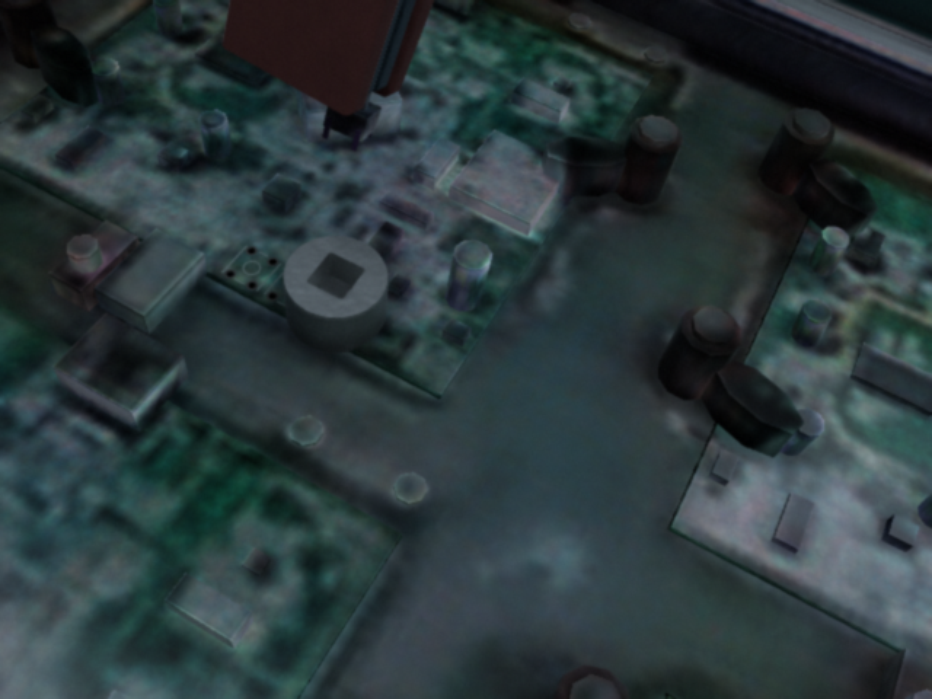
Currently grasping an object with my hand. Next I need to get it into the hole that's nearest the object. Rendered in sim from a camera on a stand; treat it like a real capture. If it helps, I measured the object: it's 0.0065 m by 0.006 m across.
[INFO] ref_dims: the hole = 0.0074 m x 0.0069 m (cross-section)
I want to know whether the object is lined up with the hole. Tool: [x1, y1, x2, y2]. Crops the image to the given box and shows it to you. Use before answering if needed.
[190, 80, 480, 370]
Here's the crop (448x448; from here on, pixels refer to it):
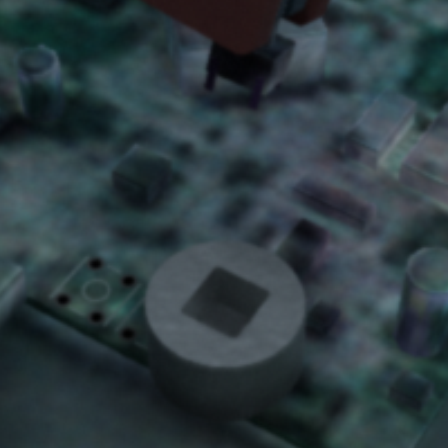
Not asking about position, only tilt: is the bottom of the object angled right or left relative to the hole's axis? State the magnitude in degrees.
14 degrees left
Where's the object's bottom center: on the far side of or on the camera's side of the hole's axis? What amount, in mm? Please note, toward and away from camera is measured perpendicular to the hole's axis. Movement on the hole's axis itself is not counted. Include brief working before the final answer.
Bottom at (242, 88), hole at (225, 301)
Gap along the axis ≈ 24.8 mm
Pushed straight in, it lands at (242, 256)
Its miss has a component of 45.4 px away from the camera
Scale that way ≈ 7.37 px/mm
Offset = 45.4 / 7.37 = 6.2 mm
So: 6.2 mm to the far side
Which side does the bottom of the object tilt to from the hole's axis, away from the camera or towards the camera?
towards
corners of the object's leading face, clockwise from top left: (203, 87), (229, 66), (280, 88), (256, 110)
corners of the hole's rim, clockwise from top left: (216, 265), (271, 292), (235, 340), (178, 311)
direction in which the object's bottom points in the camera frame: [-0.31, 0.77, 0.56]
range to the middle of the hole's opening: 15.6 cm
